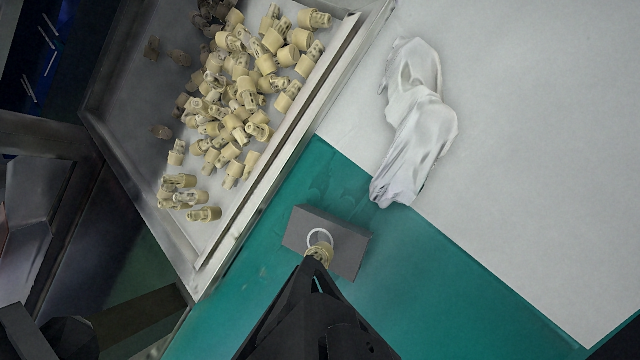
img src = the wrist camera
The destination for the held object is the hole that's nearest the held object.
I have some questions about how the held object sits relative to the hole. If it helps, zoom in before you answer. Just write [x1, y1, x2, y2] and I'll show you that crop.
[280, 210, 380, 310]
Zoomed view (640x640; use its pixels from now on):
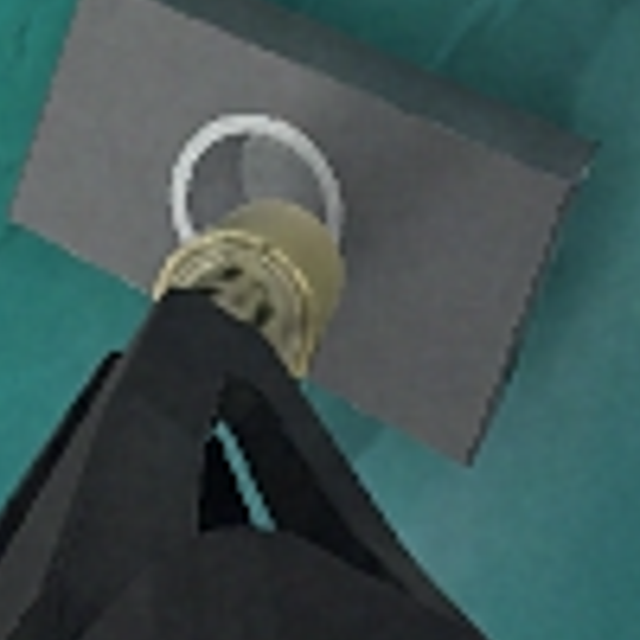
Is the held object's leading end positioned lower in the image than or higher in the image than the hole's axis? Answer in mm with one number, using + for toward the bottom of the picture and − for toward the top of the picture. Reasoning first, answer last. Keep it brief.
Leading end at [277, 267], hole at [254, 206]
Gap along the axis ≈ 11.2 mm
Pushed straight in, it lands at [302, 246]
Its miss has a component of 34.9 px toward the bottom of the picture
Scale that way ≈ 6.6 px/mm
Offset = 34.9 / 6.6 = 5.3 mm
Final answer: 5.3
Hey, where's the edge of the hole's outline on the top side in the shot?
[254, 129]
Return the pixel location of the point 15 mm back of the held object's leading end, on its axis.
[244, 305]
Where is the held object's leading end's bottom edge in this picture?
[278, 337]
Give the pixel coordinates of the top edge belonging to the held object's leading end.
[276, 197]
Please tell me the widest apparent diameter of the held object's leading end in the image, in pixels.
144 px
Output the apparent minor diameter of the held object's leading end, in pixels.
126 px
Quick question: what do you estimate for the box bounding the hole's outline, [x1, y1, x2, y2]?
[185, 131, 326, 281]
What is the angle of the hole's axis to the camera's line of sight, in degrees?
25°
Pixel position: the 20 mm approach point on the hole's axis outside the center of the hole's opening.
[203, 240]
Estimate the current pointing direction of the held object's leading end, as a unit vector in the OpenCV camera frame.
[0.31, 0.00, 0.95]
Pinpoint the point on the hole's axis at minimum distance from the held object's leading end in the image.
[226, 224]
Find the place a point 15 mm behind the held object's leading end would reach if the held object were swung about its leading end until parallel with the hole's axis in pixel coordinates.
[238, 299]
